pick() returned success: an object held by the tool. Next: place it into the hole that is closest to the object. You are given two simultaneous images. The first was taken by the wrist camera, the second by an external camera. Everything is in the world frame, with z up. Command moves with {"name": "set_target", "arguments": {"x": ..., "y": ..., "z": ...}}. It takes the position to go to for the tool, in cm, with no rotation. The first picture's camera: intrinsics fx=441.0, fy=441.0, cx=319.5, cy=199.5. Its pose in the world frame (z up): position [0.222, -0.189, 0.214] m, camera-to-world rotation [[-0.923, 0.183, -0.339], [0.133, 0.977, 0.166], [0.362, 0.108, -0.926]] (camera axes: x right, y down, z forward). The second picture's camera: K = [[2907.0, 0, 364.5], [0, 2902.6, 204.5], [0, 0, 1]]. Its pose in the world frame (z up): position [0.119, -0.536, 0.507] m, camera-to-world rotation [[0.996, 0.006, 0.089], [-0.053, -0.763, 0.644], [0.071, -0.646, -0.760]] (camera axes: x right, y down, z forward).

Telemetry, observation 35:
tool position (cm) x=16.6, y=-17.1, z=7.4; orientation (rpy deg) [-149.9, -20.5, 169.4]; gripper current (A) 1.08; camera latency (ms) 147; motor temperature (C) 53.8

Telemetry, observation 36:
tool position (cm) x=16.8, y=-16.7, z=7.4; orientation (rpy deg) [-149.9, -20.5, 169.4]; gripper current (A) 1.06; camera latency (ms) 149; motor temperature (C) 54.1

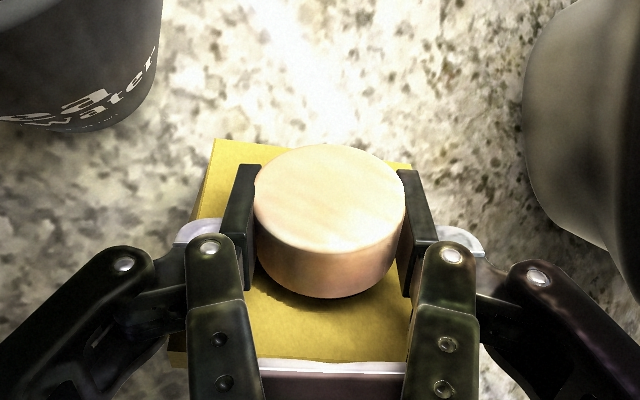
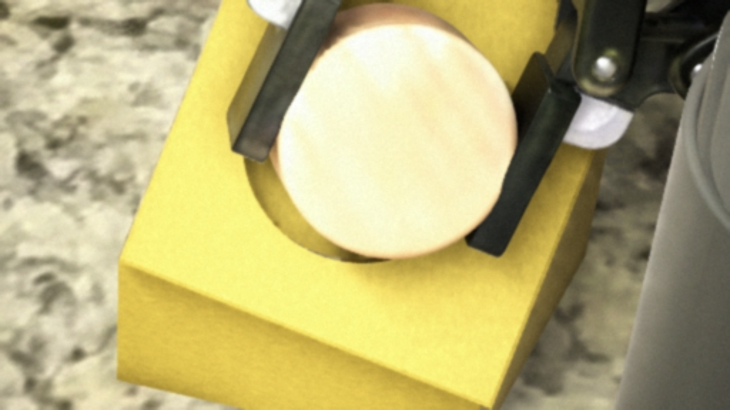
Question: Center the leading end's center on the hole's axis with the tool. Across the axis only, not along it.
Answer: {"name": "set_target", "arguments": {"x": 16.5, "y": -17.1, "z": 7.0}}

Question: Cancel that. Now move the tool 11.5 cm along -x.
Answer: {"name": "set_target", "arguments": {"x": 5.3, "y": -16.7, "z": 7.4}}

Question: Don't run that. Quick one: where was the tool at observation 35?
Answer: x=16.6, y=-17.1, z=7.4
